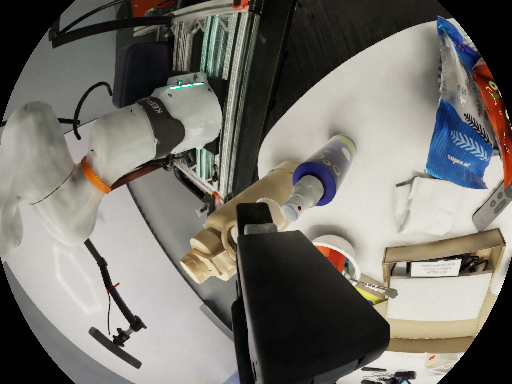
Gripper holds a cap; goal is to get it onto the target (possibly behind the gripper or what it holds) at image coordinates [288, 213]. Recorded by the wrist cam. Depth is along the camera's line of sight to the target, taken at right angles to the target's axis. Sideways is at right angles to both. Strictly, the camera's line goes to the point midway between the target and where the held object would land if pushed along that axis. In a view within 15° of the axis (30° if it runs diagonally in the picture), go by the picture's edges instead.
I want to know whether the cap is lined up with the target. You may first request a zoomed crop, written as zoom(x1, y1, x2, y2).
zoom(230, 140, 330, 240)
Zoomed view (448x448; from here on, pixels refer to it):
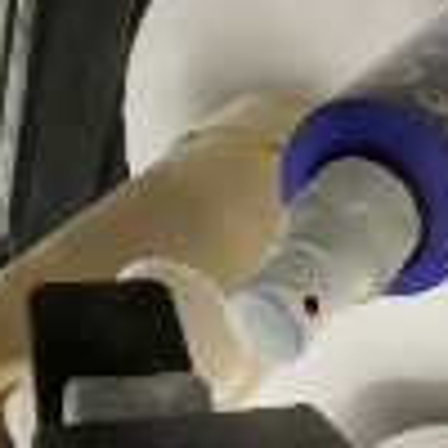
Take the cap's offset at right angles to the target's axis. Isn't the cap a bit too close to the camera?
Yes
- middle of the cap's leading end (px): (180, 328)
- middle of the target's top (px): (264, 328)
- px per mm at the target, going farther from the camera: 3.7
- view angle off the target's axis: 47°
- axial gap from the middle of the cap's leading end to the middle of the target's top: 17 mm
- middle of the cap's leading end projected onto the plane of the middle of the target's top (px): (232, 278)
